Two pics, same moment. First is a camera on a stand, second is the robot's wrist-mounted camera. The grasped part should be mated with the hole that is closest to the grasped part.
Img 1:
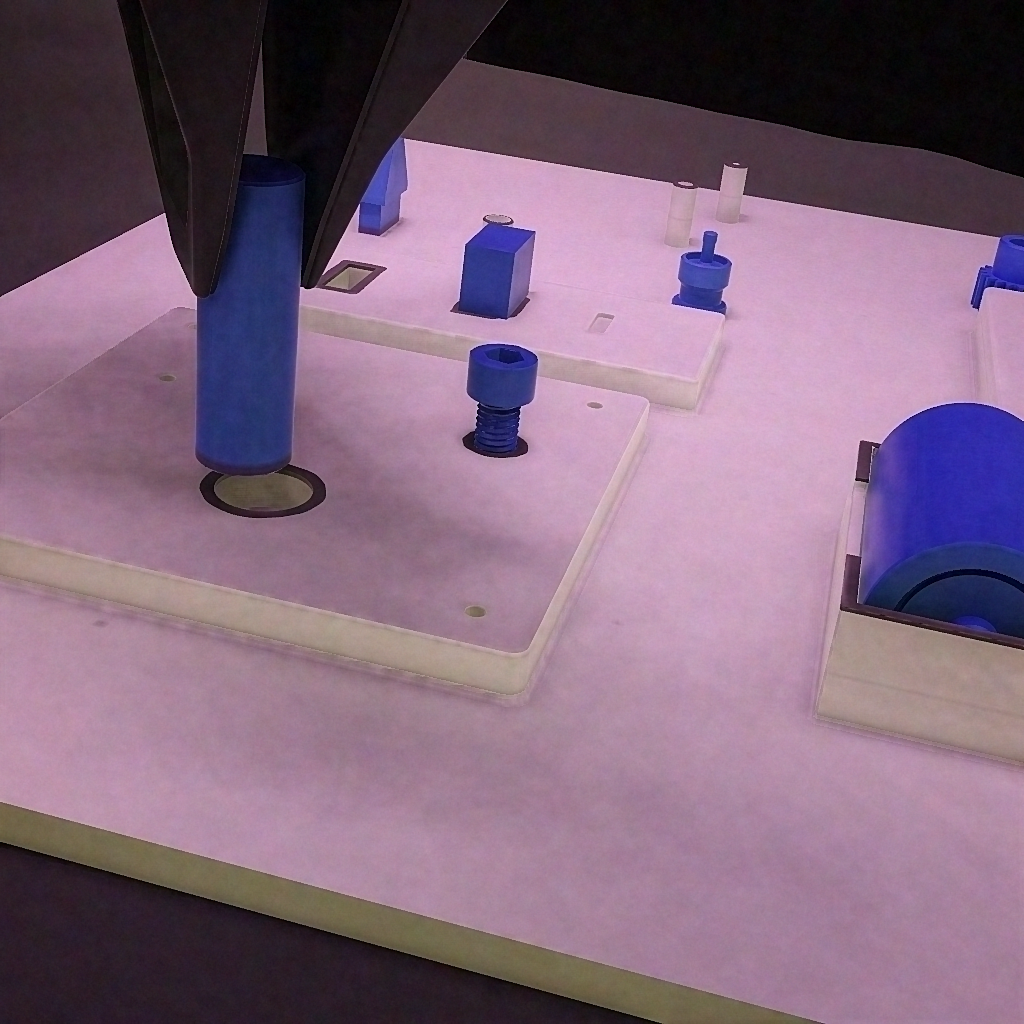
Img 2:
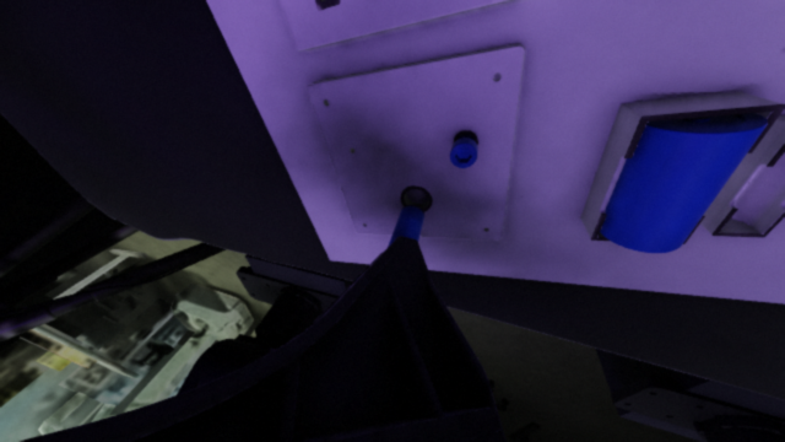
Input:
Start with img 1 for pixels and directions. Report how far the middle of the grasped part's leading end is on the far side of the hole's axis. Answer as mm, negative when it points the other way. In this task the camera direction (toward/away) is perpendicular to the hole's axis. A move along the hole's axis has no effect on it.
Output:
-4.6
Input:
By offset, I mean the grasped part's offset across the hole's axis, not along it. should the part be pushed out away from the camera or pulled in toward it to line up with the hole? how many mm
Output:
pushed out away from the camera, 4.6 mm
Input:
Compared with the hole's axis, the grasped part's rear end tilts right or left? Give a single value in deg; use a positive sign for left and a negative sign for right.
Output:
-1
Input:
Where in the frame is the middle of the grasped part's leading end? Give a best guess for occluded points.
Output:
(243, 456)
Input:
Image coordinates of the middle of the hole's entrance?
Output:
(263, 488)
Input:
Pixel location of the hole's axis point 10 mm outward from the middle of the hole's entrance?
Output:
(265, 436)
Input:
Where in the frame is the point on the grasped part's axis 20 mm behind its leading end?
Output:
(247, 346)
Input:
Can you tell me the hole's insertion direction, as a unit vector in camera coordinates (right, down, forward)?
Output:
[-0.10, 0.89, 0.45]
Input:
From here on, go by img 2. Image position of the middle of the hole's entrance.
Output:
(416, 200)
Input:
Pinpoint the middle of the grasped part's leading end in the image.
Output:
(412, 214)
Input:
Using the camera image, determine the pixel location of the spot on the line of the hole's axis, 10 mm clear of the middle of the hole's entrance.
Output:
(413, 208)
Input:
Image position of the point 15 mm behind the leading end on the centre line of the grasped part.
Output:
(408, 228)
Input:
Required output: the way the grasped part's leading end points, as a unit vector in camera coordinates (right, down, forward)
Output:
[0.25, -0.63, 0.74]
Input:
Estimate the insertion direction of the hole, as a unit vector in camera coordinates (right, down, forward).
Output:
[0.27, -0.61, 0.74]
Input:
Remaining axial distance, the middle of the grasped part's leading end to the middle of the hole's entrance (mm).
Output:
8.4 mm
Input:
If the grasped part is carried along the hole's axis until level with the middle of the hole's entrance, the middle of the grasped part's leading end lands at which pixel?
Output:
(415, 207)
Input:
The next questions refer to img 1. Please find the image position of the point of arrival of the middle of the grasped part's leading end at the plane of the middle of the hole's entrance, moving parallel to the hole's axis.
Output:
(242, 500)
